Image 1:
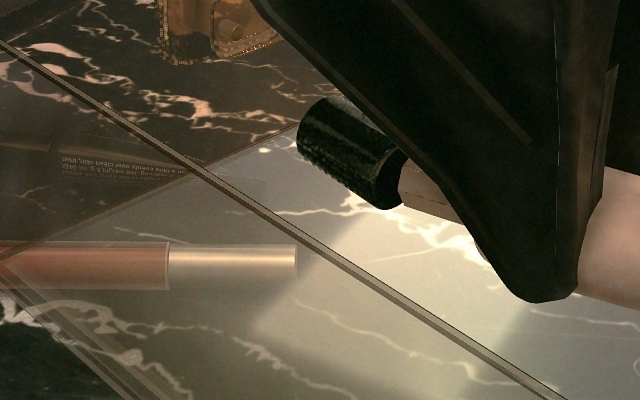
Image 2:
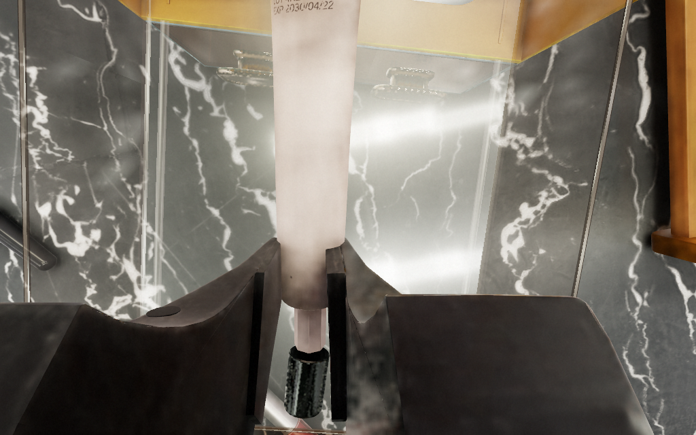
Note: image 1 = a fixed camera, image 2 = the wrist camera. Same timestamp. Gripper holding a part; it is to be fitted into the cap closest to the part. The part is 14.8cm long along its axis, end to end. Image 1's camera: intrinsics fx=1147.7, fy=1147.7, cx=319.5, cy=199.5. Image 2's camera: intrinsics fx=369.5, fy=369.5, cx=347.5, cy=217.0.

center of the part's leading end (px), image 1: (417, 178)
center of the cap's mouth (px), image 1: (399, 174)
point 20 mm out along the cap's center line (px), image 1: (468, 216)
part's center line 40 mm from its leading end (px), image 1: (581, 227)
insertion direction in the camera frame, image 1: [-0.67, -0.44, 0.60]
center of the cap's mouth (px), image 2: (309, 352)
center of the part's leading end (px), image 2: (310, 343)
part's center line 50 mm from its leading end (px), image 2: (311, 232)
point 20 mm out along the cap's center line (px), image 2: (314, 308)
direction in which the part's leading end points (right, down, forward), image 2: [-0.04, 0.95, 0.30]
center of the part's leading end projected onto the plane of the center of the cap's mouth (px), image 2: (308, 354)
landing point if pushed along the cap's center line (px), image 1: (400, 168)
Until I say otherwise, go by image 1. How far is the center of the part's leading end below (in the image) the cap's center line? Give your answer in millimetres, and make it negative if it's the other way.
-1.4
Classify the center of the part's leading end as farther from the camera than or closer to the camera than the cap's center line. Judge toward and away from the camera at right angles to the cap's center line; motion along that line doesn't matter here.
closer
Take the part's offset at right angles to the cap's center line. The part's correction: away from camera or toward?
Away from the camera.
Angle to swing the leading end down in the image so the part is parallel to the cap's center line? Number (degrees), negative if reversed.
-11.6
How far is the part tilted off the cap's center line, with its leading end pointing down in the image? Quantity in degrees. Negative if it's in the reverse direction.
11.6
